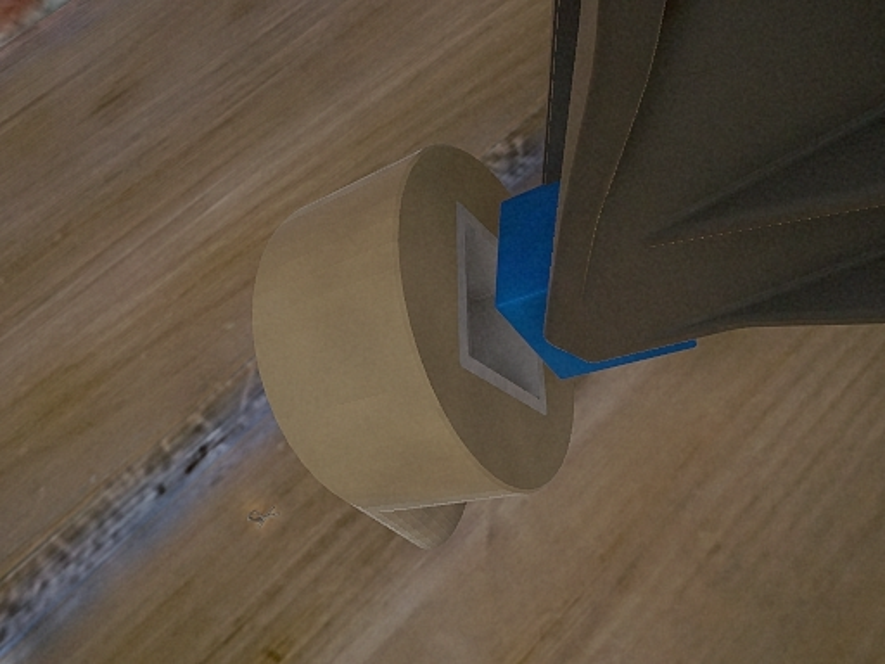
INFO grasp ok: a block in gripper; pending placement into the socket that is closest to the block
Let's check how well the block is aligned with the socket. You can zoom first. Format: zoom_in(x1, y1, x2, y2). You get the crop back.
zoom_in(310, 140, 710, 540)
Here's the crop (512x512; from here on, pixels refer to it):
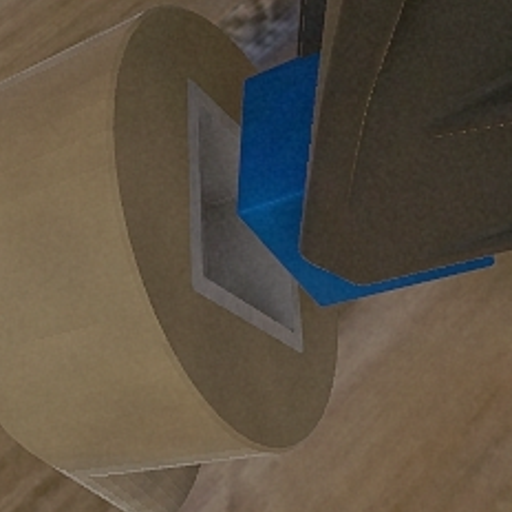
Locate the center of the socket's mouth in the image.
[248, 221]
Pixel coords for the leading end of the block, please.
[281, 194]
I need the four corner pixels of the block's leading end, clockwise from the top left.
[241, 78], [316, 179], [319, 309], [233, 214]
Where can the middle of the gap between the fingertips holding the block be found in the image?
[324, 188]
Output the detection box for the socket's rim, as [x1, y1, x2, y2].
[197, 100, 294, 333]
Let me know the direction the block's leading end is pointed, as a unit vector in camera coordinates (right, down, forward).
[-0.83, 0.26, 0.50]
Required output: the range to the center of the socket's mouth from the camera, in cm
12.0 cm
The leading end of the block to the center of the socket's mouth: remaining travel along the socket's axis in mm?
7.4 mm
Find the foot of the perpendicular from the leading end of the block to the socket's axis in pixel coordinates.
[292, 208]
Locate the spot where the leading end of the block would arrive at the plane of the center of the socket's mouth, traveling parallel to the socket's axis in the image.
[236, 208]
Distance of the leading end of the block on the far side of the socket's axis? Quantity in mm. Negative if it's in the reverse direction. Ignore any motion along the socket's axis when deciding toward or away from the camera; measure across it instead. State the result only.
-2.7
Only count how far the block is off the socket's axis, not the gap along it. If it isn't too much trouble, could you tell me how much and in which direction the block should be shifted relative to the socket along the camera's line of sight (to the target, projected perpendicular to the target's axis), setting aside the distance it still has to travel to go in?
2.7 mm away from the camera
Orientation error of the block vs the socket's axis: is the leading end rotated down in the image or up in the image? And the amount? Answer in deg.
Down, 1°
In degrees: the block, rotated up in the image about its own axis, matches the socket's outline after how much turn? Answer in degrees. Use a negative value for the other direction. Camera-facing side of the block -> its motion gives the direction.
-12
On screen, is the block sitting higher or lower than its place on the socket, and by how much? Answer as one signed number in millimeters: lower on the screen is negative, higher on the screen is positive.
+2.4 mm
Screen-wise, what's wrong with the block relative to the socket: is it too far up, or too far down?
It's too far up on the screen.
